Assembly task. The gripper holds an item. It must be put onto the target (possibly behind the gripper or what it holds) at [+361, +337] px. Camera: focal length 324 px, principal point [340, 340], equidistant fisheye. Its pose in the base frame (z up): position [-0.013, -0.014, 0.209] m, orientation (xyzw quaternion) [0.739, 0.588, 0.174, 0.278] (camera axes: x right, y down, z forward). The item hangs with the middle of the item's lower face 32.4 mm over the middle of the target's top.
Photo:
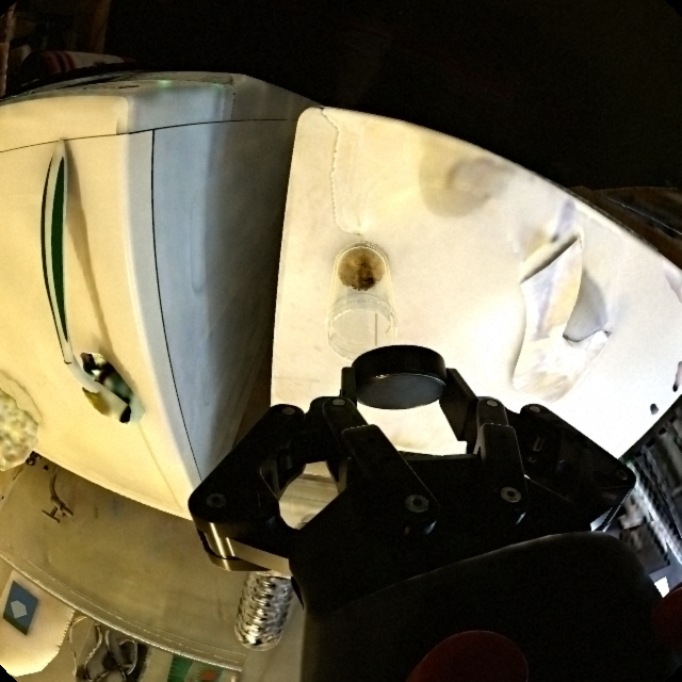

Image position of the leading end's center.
[398, 368]
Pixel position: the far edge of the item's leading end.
[396, 387]
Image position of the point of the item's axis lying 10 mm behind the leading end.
[399, 386]
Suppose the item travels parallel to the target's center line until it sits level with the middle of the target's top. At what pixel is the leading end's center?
[394, 332]
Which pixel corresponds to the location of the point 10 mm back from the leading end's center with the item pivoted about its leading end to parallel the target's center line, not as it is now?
[399, 382]
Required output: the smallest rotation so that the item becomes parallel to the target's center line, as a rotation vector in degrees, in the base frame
[-3, -20, 0]
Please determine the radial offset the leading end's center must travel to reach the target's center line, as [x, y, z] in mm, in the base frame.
[0.0, -20.8, 0.0]
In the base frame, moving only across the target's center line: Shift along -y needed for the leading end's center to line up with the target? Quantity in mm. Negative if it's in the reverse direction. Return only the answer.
20.8
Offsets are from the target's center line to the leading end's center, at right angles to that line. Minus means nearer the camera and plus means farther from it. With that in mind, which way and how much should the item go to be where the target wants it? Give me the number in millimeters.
+3.2 mm
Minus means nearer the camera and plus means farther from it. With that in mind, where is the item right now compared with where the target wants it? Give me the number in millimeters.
-3.2 mm
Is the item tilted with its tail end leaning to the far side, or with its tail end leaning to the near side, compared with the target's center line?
far side
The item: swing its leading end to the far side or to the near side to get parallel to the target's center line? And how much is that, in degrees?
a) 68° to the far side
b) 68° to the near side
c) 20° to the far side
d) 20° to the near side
c
